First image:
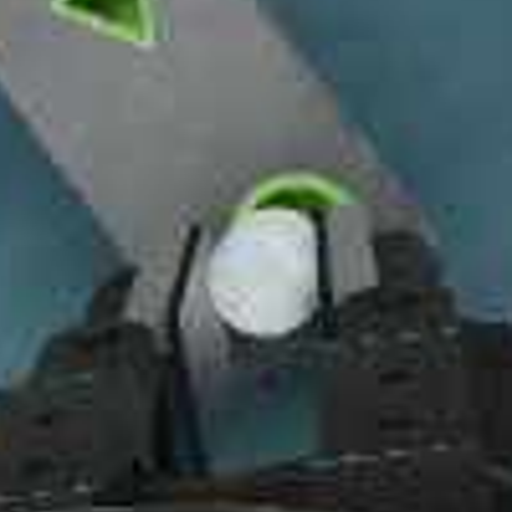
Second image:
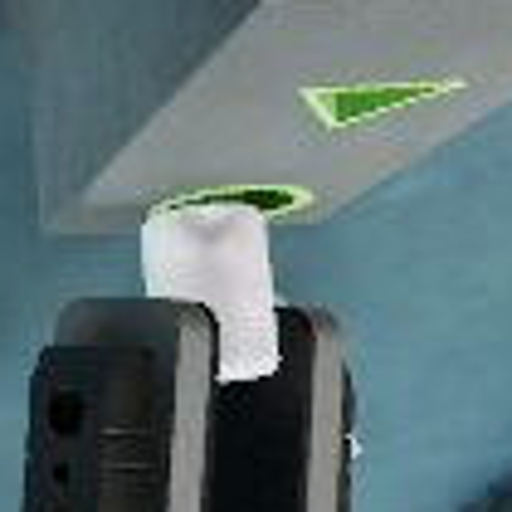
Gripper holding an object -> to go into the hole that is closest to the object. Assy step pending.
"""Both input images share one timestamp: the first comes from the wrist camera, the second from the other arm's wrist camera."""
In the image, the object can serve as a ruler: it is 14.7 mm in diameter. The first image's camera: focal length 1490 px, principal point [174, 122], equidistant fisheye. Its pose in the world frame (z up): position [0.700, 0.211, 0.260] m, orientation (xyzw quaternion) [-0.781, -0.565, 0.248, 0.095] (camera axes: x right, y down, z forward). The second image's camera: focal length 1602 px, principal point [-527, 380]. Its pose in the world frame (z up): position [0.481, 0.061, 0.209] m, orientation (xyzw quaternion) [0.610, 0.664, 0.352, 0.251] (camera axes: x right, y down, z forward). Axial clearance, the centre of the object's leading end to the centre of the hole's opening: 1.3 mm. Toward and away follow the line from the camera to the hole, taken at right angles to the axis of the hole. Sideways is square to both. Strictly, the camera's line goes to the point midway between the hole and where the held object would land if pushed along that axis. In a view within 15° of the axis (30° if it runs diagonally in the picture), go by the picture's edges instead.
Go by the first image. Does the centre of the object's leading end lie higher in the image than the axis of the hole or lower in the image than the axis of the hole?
Lower
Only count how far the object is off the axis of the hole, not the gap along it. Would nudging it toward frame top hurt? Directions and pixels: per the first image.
No
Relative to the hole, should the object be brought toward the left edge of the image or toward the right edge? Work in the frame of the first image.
It should be brought toward the right edge.
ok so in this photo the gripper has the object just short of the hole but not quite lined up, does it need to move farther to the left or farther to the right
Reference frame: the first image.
farther to the right
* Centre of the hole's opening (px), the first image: [297, 243]
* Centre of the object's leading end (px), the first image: [275, 259]
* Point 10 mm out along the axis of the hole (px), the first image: [294, 253]
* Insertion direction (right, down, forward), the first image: [0.12, -0.05, 0.99]
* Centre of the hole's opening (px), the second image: [229, 206]
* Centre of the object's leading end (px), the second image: [200, 216]
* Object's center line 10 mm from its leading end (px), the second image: [208, 290]
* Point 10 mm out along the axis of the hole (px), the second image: [236, 280]
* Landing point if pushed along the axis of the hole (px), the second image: [199, 207]
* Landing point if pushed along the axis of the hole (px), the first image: [276, 258]
